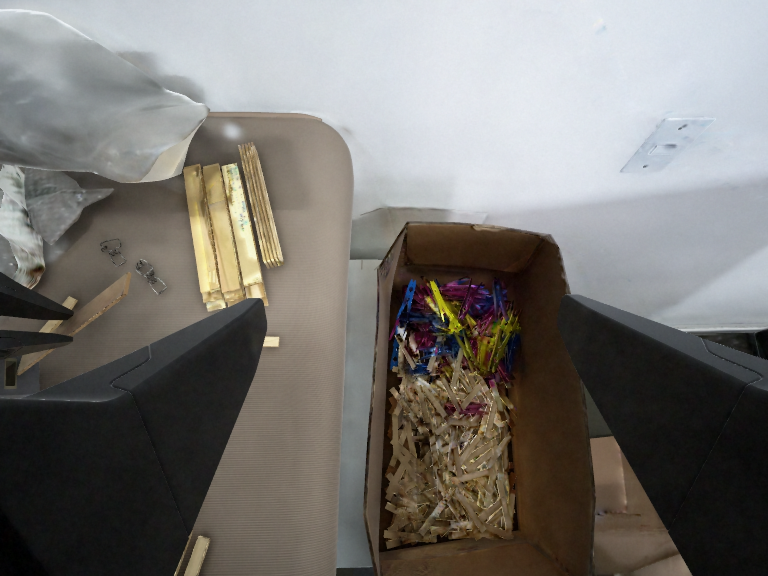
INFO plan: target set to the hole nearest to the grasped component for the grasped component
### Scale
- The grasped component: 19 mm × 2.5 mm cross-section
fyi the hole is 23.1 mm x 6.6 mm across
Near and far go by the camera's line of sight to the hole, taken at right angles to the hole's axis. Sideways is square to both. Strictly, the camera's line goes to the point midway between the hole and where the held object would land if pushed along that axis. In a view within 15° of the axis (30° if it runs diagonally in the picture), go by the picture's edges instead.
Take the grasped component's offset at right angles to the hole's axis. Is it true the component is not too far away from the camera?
No
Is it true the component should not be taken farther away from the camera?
Yes
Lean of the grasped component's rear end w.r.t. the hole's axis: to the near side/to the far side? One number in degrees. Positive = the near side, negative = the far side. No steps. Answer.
6.8
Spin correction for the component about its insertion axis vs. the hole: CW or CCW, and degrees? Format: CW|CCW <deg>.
CCW 11.6
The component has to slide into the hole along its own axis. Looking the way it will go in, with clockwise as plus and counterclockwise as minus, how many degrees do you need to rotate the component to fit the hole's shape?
-11.6°
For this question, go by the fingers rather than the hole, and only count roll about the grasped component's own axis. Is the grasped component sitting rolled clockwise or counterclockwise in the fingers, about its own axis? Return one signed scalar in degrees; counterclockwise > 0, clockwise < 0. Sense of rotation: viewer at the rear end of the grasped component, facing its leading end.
-9.4
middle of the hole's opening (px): [10, 373]
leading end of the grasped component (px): [21, 364]
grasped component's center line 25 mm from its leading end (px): [34, 355]
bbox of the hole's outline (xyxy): [5, 360, 15, 385]
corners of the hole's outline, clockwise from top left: [6, 360], [15, 361], [15, 385], [5, 385]
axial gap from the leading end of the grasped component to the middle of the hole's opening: 10 mm
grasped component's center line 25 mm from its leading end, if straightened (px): [37, 353]
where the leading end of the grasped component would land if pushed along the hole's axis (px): [15, 369]
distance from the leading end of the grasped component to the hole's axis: 5 mm
